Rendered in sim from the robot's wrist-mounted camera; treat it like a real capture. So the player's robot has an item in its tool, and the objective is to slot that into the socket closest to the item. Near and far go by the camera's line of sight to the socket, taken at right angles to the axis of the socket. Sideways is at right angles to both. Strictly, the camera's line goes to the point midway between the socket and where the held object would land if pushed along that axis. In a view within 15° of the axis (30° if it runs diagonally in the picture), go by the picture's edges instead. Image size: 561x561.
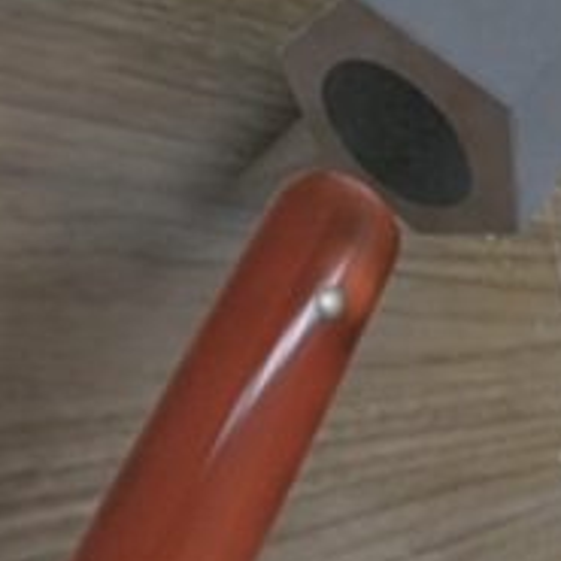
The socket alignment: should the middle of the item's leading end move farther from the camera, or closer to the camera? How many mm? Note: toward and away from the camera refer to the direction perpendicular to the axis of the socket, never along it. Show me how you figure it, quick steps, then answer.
Leading end at (355, 188), socket at (392, 140)
Gap along the axis ≈ 6.2 mm
Pushed straight in, it lands at (388, 152)
Its miss has a component of 11.4 px farther from the camera
Scale that way ≈ 4.71 px/mm
Offset = 11.4 / 4.71 = 2.4 mm
Answer: Closer, 2.4 mm
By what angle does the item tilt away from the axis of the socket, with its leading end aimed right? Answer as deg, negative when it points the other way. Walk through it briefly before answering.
Leading end at (355, 188)
30 mm back along its center line: (218, 459)
If it were straight, that would be at (150, 414)
The difference has a component of 79.3 px right
At about 11.27 px/mm, that's 79.3 / 11.27 = 7.0 mm
Its back end leans asin(7.0 / 30) = 13° that way, so its leading end points left
Answer: -13
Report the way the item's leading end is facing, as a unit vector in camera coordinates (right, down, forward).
[0.40, -0.83, 0.38]
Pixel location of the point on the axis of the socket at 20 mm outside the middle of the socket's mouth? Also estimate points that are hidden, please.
(271, 273)
